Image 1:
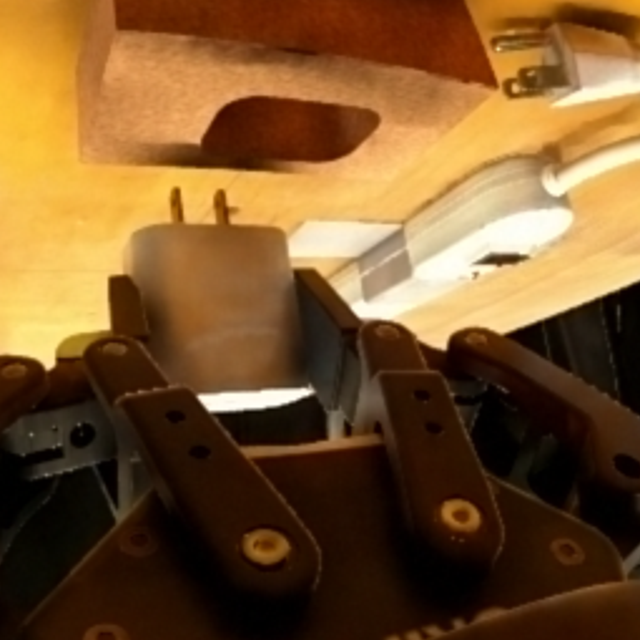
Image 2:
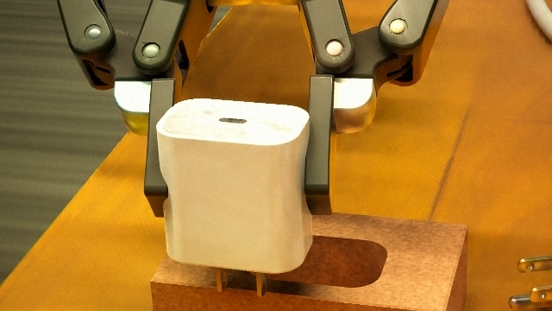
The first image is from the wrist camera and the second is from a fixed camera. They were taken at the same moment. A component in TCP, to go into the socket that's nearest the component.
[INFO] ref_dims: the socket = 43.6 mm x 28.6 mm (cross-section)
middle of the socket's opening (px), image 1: (292,132)
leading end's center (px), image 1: (196,190)
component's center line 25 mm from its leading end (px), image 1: (207,277)
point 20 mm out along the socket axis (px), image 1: (306,206)
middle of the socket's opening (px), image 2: (317,259)
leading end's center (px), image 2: (242,291)
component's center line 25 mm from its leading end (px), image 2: (238,220)
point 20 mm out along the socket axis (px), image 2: (315,205)
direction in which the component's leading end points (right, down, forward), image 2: [0.04, 0.90, 0.44]
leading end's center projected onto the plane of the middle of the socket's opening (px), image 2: (243,301)
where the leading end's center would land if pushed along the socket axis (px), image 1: (195,179)

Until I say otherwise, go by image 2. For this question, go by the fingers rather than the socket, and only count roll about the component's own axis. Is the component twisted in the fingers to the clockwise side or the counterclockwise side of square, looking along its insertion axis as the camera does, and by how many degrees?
the clockwise side, 10 degrees

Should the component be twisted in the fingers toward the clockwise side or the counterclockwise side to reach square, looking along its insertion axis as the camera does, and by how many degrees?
the counterclockwise side, 10 degrees

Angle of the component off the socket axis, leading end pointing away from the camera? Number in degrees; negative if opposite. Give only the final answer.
-2

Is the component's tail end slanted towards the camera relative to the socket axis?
no

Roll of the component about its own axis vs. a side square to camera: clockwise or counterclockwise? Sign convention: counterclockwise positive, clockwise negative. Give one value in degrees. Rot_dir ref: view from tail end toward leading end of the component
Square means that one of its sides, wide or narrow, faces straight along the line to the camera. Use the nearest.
-19

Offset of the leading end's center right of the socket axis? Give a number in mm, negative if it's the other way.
-24.0

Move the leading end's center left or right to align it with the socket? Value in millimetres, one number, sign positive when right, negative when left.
24.0

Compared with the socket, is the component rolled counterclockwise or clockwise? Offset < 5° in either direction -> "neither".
neither

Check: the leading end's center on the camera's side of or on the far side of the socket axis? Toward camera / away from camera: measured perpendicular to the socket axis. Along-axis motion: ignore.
camera's side

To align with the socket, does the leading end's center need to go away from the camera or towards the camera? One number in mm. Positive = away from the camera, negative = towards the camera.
21.7

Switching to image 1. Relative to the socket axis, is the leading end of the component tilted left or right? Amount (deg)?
1° left
